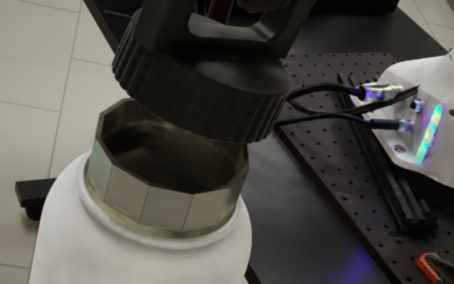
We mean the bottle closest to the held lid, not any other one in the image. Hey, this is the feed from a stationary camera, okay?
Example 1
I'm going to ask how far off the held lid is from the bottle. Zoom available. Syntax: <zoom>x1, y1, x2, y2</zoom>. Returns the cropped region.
<zoom>20, 0, 300, 280</zoom>
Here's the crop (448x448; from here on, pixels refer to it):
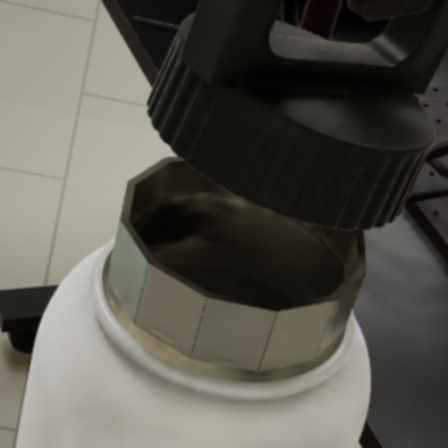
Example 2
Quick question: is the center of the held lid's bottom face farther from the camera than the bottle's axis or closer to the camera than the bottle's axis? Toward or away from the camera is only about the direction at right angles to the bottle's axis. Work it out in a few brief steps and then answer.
Lower end at (277, 153), bottle at (247, 225)
Gap along the axis ≈ 13.3 mm
Pushed straight on, it lands at (264, 195)
Its miss has a component of 33.4 px farther from the camera
Scale that way ≈ 2.25 px/mm
Offset = 33.4 / 2.25 = 14.8 mm
Final answer: farther
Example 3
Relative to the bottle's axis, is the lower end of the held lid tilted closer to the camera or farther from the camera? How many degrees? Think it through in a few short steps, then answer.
If it were straight, the held lid would be seen about 58° from end-on
It's seen about 68° from end-on
Its top leans 68 - 58 = 10° farther from the camera, so its lower end points closer to the camera
Final answer: 10 deg closer
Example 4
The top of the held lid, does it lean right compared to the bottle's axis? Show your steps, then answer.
Lower end at (277, 153)
30 mm back along its center line: (325, 47)
If it were straight, that would be at (308, 49)
The difference has a component of 16.4 px right
At about 4.21 px/mm, that's 16.4 / 4.21 = 3.9 mm
Its top leans asin(3.9 / 30) = 7° that way, so its lower end points left
Final answer: yes
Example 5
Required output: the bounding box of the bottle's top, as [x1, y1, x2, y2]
[122, 152, 366, 309]
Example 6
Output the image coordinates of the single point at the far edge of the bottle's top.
(266, 160)
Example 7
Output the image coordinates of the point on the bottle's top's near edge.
(224, 302)
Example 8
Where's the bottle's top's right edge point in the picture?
(368, 261)
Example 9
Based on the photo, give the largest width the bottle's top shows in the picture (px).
252
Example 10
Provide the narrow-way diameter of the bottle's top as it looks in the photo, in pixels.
146
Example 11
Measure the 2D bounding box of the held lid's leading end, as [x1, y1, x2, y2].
[145, 82, 401, 233]
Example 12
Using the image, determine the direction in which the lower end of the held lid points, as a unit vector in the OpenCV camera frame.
[-0.40, 0.82, 0.41]
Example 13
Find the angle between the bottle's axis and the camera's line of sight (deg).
55
